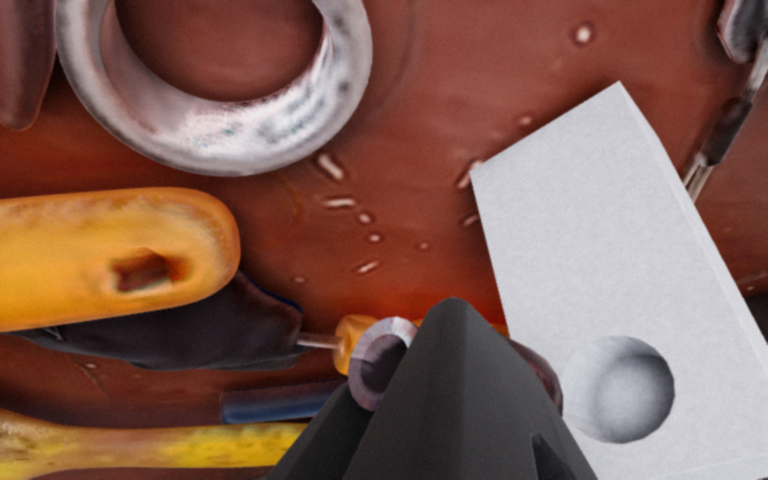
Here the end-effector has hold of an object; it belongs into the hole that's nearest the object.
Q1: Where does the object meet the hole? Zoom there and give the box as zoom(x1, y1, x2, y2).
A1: zoom(270, 30, 720, 480)
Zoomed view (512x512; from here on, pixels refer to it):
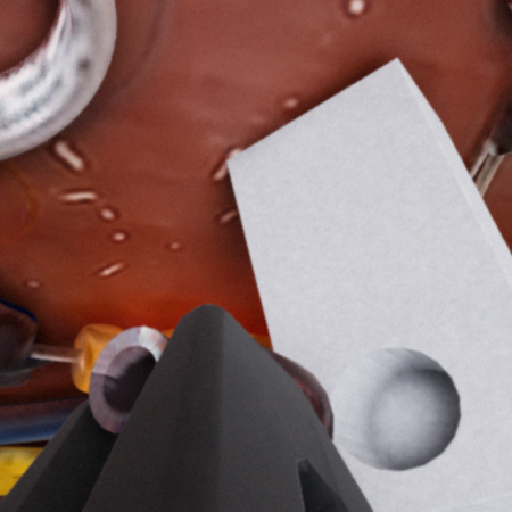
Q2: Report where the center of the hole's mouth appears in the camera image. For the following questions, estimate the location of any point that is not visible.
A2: (391, 407)
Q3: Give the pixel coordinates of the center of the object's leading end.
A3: (270, 428)
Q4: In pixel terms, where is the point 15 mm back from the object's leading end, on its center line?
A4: (195, 400)
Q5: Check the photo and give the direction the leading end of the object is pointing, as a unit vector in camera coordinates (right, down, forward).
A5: [0.64, 0.38, 0.66]
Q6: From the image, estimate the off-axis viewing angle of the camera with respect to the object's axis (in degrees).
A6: 30
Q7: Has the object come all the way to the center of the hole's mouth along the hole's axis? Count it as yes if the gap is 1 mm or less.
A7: no
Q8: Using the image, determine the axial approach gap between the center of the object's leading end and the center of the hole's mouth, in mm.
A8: 30.8
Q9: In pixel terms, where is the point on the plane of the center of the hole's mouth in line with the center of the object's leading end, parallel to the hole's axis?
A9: (378, 463)
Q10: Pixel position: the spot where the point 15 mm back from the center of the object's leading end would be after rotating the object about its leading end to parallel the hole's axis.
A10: (192, 402)
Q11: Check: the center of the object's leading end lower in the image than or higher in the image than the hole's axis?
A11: lower
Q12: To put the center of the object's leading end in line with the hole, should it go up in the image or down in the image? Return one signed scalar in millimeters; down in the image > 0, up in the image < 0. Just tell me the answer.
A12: -8.3
